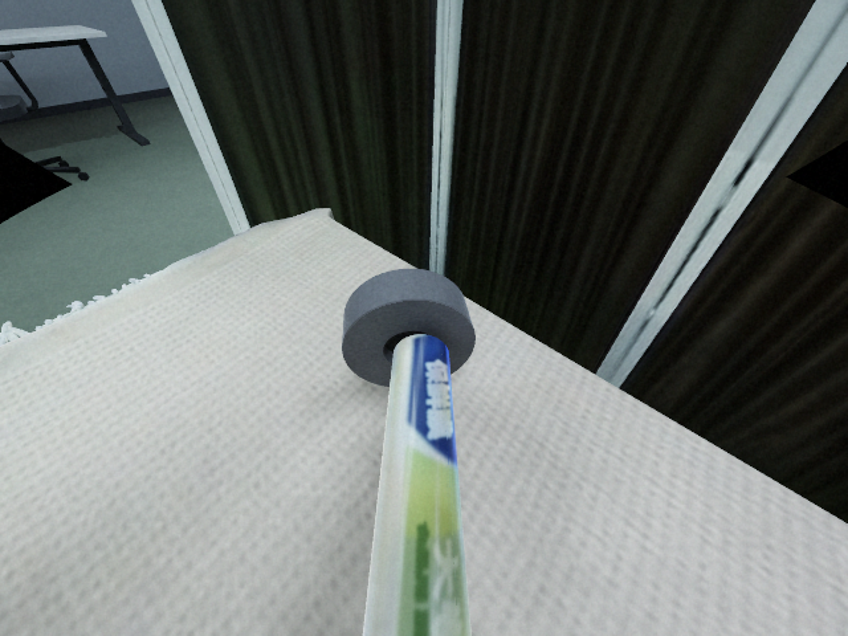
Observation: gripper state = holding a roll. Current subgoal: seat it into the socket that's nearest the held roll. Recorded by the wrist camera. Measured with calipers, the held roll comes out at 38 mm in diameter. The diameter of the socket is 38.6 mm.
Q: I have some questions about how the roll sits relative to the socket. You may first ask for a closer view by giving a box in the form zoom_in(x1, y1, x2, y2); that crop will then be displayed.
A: zoom_in(270, 290, 610, 630)
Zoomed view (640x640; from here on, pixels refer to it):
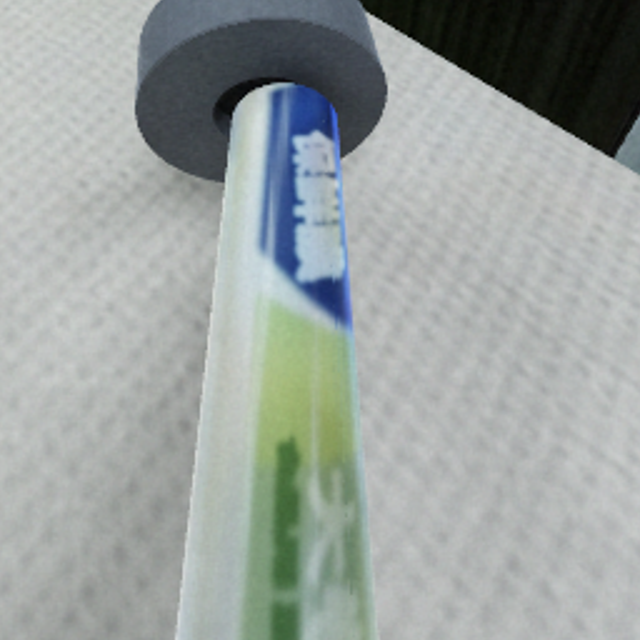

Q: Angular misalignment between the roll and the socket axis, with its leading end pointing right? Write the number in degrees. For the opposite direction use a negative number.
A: +7

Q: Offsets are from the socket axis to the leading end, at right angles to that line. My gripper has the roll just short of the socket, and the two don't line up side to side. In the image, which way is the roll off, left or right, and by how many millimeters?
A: Right, 7.2 mm

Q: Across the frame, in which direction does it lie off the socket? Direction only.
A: right

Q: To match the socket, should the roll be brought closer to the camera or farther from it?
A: Farther

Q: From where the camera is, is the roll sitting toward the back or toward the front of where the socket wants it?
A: front

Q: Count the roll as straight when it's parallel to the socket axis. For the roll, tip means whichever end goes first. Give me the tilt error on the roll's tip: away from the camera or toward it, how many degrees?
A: Away from the camera, 8°

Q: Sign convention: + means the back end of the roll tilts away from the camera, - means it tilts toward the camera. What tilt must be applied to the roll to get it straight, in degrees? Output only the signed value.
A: +8
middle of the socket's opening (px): (264,112)
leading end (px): (284,120)
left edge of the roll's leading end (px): (233,123)
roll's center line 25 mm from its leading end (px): (284,171)
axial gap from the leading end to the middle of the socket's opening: 9.1 mm
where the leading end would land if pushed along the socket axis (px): (281,101)
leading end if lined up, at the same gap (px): (266,131)
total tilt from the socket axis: 11°
